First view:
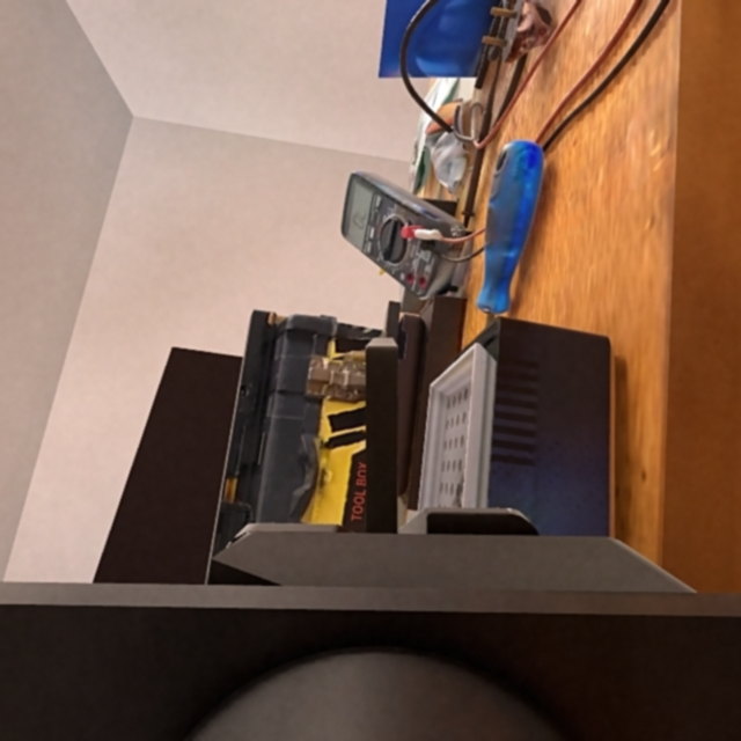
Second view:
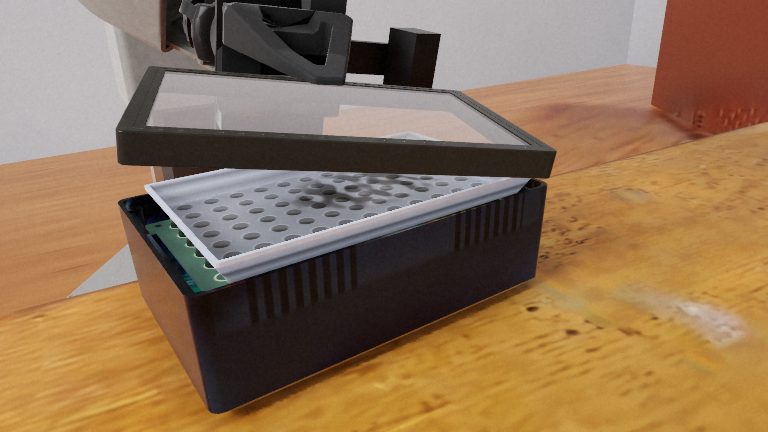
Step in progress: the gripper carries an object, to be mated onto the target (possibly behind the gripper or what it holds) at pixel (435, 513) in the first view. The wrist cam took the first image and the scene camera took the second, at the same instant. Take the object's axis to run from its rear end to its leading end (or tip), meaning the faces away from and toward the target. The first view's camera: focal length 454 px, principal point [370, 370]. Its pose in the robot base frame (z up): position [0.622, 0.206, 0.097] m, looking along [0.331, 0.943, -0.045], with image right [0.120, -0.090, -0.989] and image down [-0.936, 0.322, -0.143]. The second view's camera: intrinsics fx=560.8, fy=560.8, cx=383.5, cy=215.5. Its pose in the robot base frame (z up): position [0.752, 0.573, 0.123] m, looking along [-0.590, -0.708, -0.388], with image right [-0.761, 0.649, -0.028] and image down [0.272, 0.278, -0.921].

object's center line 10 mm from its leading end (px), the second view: [335, 104]
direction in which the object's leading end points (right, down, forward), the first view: [1.00, 0.00, -0.03]
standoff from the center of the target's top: 0.0180 m
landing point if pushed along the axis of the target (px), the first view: [437, 513]
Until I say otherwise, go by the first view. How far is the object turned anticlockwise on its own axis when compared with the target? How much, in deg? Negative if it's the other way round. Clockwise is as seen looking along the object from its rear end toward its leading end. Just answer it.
-19.0
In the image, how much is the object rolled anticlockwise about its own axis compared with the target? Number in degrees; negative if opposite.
-19.0
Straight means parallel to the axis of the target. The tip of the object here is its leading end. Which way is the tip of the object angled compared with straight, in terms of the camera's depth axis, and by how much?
Toward the camera, 6.6°
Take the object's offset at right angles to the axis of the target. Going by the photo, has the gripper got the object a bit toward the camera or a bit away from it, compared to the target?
A bit toward the camera, 3.6 mm.
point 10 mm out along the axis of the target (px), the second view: [339, 152]
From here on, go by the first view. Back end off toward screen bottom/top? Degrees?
Toward screen bottom, 6.5°
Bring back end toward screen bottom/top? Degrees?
Toward screen top, 6.5°
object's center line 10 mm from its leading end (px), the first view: [370, 507]
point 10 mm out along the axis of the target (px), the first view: [412, 510]
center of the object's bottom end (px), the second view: [333, 130]
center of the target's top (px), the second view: [341, 177]
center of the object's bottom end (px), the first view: [394, 507]
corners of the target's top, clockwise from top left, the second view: [142, 185], [410, 130], [537, 170], [213, 265]
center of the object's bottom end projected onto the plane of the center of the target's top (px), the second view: [336, 175]
